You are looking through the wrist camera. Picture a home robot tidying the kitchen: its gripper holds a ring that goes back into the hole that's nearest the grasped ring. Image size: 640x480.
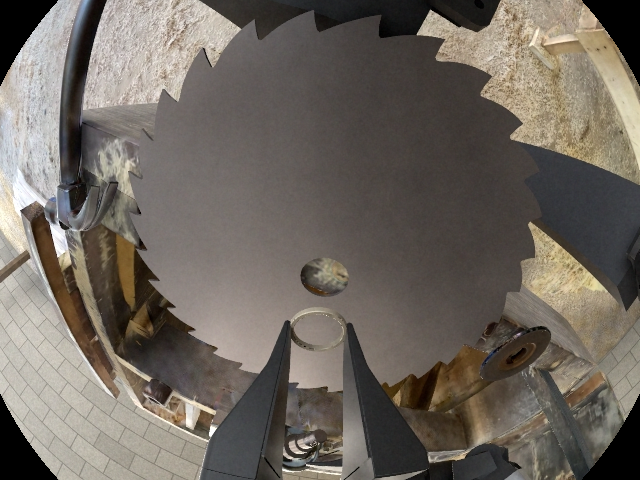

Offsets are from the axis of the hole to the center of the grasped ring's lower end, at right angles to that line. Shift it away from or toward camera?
Toward
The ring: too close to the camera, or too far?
Too far
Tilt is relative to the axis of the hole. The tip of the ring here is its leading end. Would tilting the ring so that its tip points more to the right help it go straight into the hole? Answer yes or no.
yes
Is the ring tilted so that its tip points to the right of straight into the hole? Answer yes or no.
no
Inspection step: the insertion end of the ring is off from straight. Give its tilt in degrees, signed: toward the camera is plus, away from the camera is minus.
-5°
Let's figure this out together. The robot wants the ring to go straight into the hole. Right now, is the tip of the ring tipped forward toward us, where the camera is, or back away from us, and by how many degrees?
Back away from us, 5 degrees.
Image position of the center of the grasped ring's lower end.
(318, 328)
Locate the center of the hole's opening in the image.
(324, 278)
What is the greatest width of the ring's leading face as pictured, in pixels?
58 px
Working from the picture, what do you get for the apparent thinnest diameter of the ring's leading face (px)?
41 px
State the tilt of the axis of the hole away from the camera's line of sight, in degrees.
37°
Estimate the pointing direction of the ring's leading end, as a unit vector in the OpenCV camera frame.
[0.00, -0.40, 0.92]
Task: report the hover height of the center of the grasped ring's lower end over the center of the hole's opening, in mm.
36.5 mm
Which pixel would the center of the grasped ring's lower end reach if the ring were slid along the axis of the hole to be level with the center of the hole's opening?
(324, 286)
